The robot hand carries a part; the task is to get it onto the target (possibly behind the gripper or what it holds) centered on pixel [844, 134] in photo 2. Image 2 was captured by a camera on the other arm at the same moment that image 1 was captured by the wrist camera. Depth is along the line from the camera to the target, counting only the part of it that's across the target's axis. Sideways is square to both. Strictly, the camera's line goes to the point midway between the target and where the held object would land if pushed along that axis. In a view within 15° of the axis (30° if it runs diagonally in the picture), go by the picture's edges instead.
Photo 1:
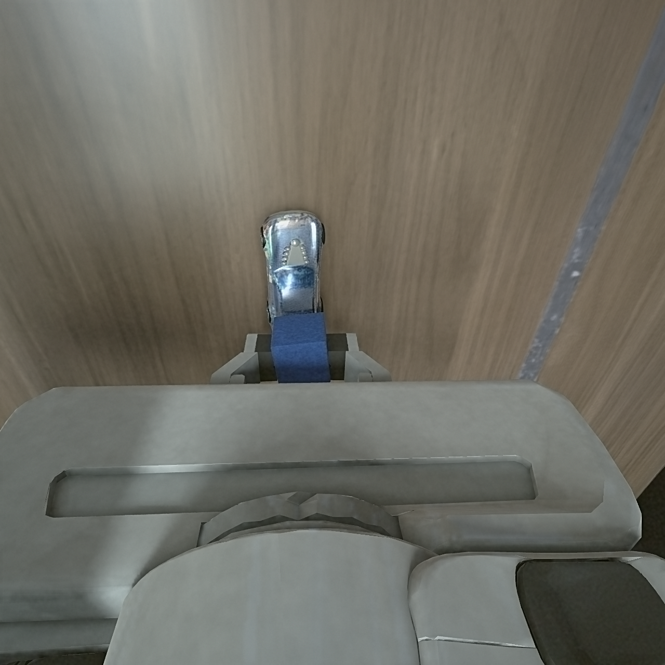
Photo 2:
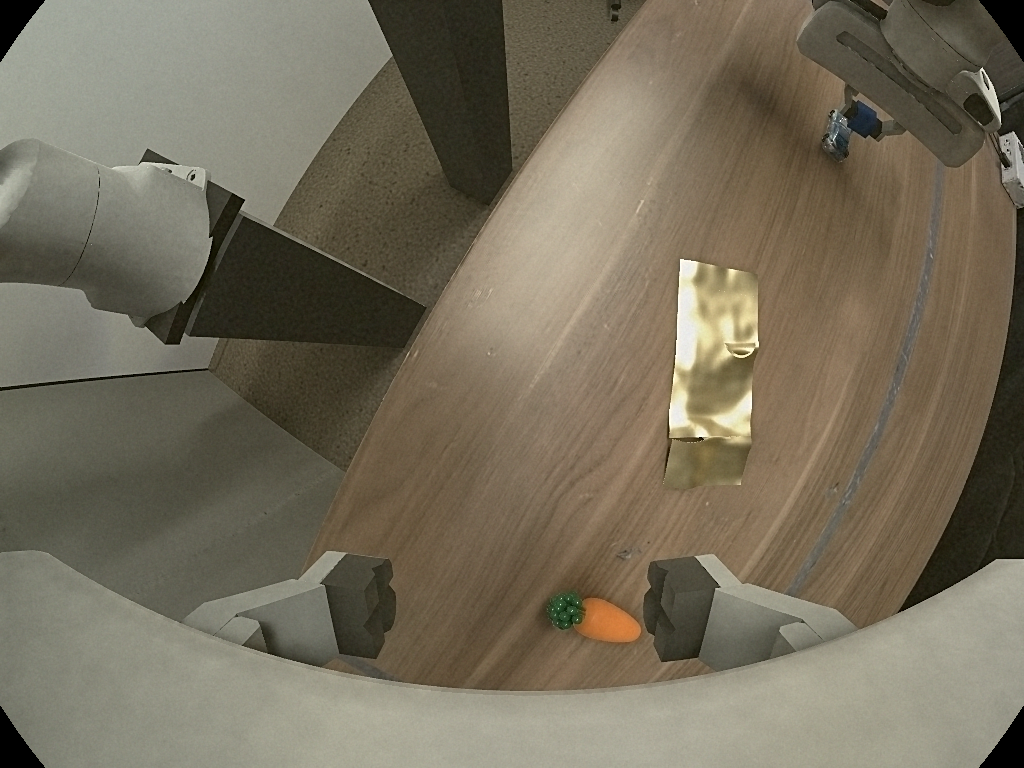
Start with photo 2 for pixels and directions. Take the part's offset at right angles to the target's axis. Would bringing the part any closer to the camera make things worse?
Yes

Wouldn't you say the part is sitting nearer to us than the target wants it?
Yes

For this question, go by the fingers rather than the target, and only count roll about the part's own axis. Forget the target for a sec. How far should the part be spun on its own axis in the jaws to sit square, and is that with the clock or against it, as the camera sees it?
7 degrees with the clock

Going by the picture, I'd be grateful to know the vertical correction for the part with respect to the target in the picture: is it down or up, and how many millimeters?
Down, 0.9 mm

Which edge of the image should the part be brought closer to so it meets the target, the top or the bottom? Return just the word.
bottom

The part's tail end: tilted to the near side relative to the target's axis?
Yes

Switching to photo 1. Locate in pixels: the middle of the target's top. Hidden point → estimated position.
(297, 303)

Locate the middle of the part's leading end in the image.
(301, 334)

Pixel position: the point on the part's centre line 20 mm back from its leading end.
(301, 359)

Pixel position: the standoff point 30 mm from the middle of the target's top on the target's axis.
(306, 335)

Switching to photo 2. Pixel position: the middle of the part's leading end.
(856, 125)

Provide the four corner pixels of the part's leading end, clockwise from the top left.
(847, 112), (865, 123), (865, 139), (846, 126)

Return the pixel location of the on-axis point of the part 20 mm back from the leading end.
(865, 115)

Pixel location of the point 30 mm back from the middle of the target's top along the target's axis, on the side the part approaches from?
(860, 123)

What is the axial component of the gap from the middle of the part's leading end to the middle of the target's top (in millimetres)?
25.9 mm

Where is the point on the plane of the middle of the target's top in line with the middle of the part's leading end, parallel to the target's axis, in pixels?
(842, 134)

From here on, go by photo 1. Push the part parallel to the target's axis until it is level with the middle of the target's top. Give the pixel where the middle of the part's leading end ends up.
(294, 306)

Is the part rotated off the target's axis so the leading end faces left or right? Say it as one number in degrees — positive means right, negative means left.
9

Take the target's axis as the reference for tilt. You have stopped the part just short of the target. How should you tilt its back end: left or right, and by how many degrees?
Right, 9°
